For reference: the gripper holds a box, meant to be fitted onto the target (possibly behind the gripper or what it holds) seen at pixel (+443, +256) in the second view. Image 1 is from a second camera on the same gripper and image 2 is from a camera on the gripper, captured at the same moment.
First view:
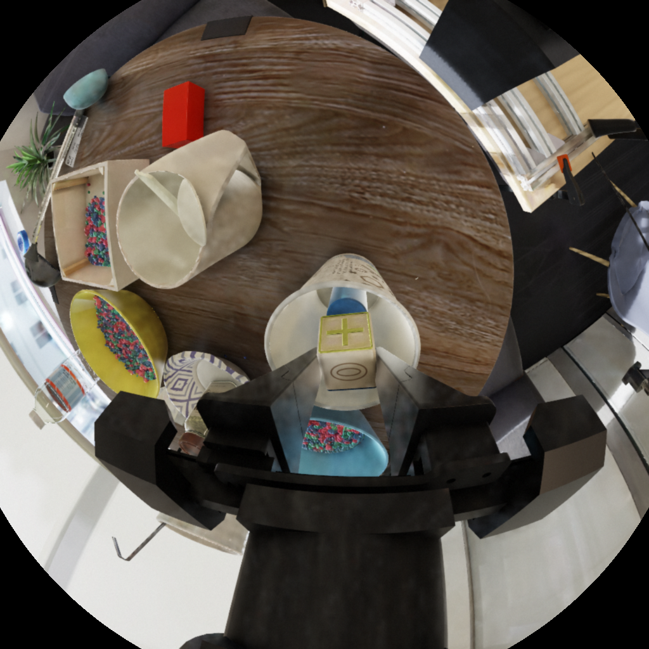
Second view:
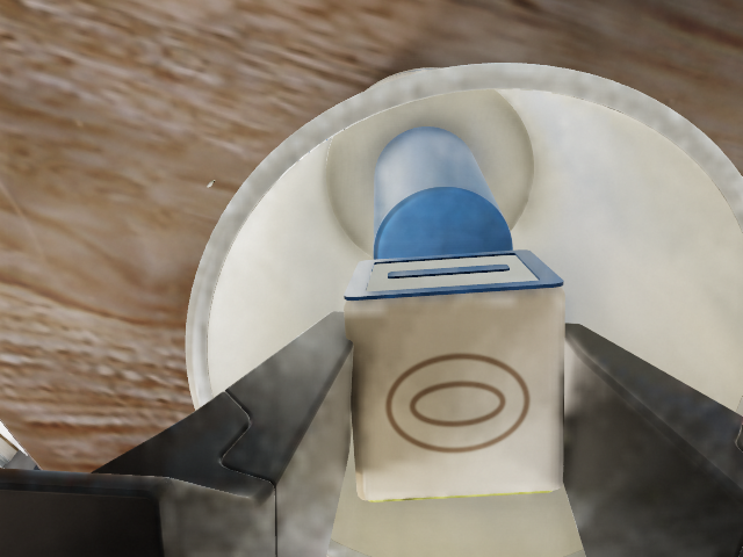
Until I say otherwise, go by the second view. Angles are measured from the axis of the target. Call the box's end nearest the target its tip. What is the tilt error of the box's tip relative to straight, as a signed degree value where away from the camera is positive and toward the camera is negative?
+10°

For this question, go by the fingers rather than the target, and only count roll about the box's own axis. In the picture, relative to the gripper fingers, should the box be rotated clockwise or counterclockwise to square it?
It should be rotated clockwise.

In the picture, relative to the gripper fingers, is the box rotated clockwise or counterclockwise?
It's rotated counterclockwise.

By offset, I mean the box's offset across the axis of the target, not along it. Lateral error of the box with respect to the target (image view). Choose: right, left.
Left

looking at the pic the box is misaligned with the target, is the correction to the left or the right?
to the right

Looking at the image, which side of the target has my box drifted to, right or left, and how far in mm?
Left, 3 mm

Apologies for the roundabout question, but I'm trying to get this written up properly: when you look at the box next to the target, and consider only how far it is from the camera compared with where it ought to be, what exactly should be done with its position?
Move it closer to the camera

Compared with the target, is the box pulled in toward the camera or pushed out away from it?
Pushed out

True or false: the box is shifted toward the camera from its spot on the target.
False
